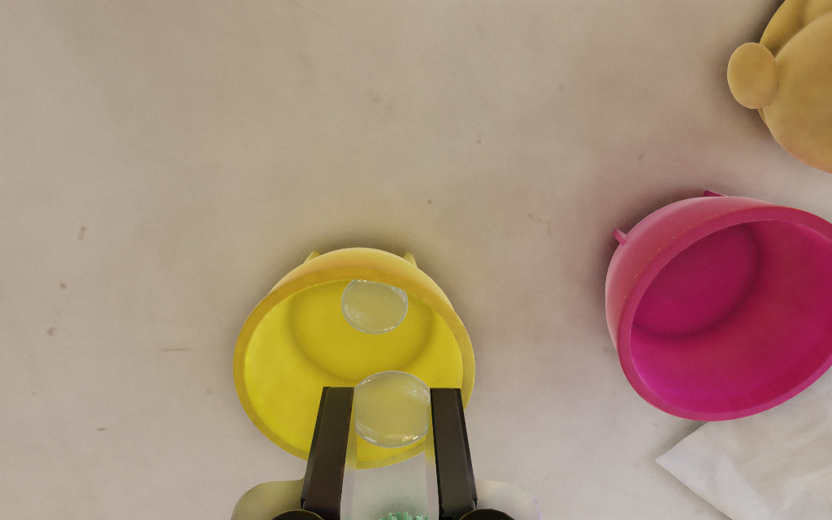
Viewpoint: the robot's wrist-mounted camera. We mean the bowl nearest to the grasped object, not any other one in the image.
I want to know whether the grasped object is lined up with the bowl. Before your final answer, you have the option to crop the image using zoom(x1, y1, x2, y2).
zoom(180, 40, 660, 520)
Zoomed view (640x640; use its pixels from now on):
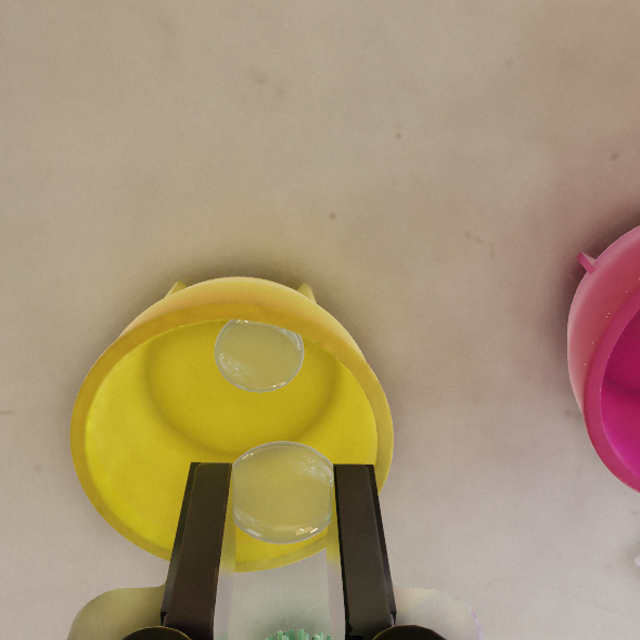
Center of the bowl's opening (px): (232, 450)
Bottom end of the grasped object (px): (282, 482)
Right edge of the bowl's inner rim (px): (377, 456)
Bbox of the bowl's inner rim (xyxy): [85, 320, 377, 562]
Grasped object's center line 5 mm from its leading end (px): (282, 501)
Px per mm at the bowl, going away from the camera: 4.5
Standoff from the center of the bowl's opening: 5.9 mm
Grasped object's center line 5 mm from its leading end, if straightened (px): (282, 501)
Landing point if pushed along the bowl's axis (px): (282, 462)
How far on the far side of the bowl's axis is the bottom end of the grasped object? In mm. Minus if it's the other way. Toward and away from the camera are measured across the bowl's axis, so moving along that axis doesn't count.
2.2
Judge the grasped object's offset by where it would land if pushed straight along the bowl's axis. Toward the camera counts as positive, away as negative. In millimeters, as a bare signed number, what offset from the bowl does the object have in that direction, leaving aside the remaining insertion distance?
-2.2
